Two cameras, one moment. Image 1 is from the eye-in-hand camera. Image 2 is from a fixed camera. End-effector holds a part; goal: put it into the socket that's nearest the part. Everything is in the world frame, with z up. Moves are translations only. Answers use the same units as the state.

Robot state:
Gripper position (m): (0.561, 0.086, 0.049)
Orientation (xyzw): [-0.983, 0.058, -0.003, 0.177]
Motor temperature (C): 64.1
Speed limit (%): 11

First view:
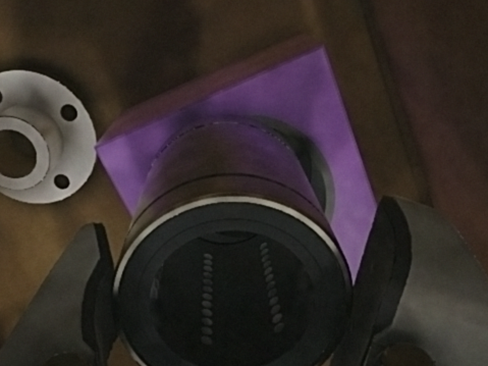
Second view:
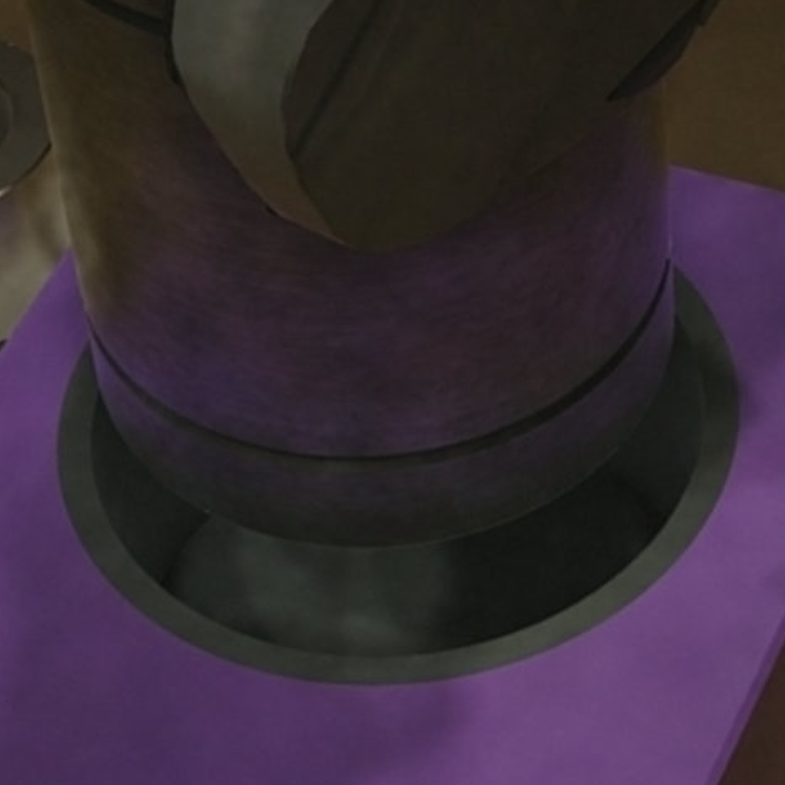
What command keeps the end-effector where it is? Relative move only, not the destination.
(0.000, 0.000, 0.000)
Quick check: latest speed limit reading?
11%
